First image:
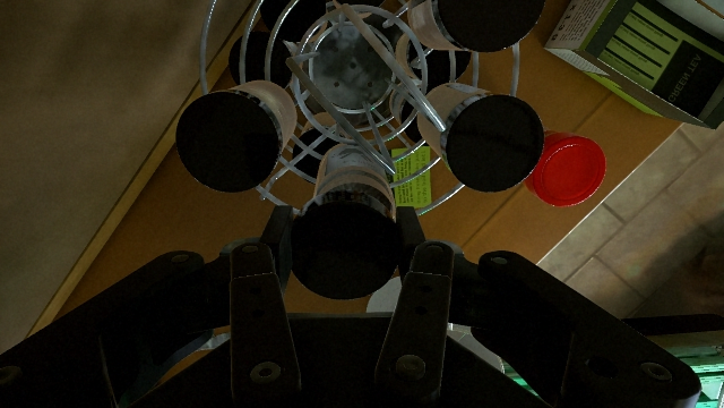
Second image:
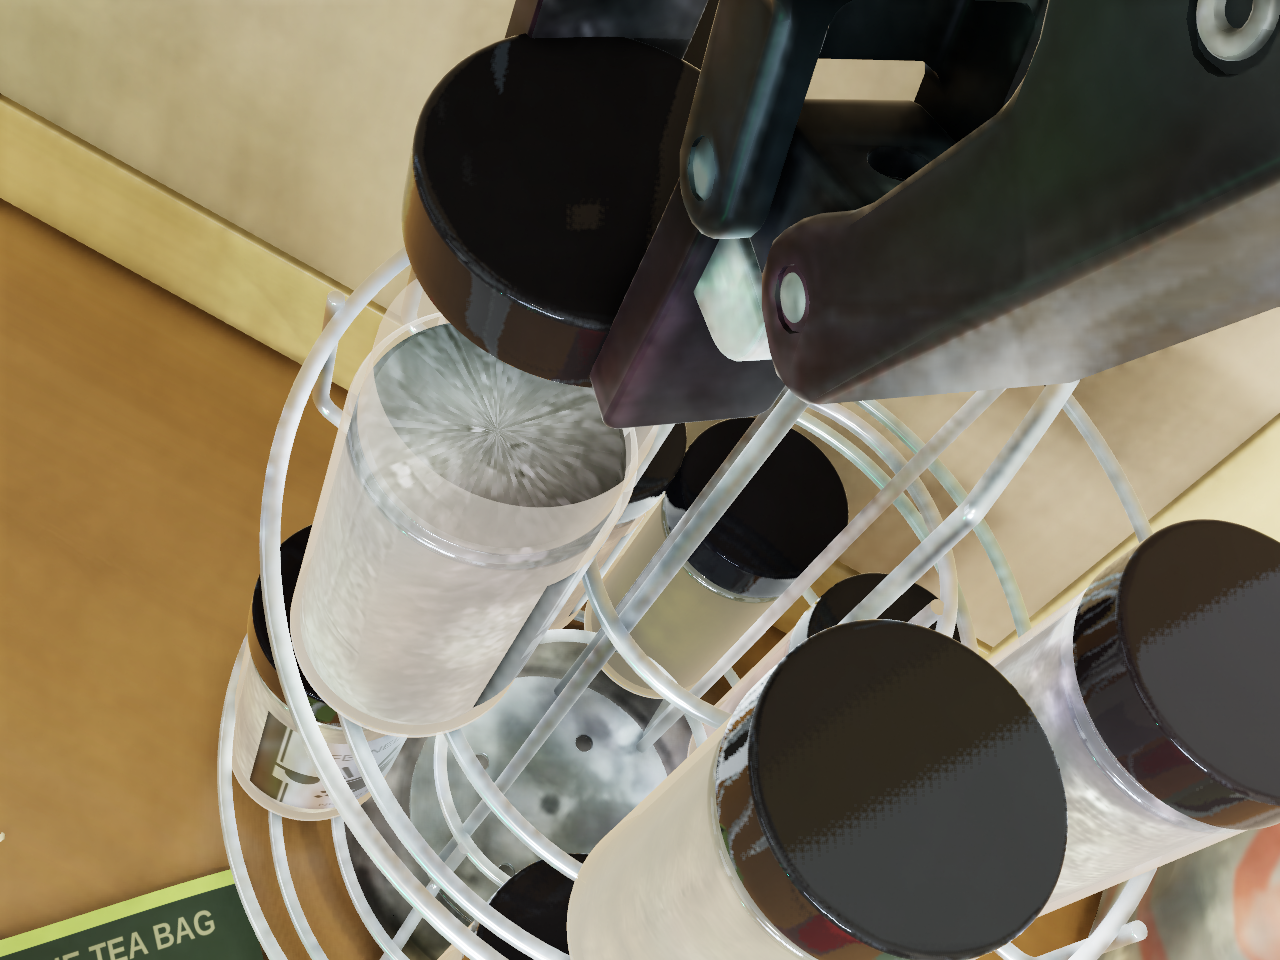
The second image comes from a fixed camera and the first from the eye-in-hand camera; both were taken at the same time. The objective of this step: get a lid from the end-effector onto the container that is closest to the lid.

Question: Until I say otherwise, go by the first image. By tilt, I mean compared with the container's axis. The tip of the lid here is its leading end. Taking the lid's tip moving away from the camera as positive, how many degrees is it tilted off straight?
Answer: -4°
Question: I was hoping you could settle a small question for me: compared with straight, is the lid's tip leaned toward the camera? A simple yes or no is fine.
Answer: Yes
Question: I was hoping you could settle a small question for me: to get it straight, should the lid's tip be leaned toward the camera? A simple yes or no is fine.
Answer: No
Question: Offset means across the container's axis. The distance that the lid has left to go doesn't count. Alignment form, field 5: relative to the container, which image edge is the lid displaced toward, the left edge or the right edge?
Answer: Left edge
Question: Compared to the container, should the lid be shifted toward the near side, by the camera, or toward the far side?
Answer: Toward the far side, 3.2 mm.
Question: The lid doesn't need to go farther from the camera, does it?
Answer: Yes, it does.
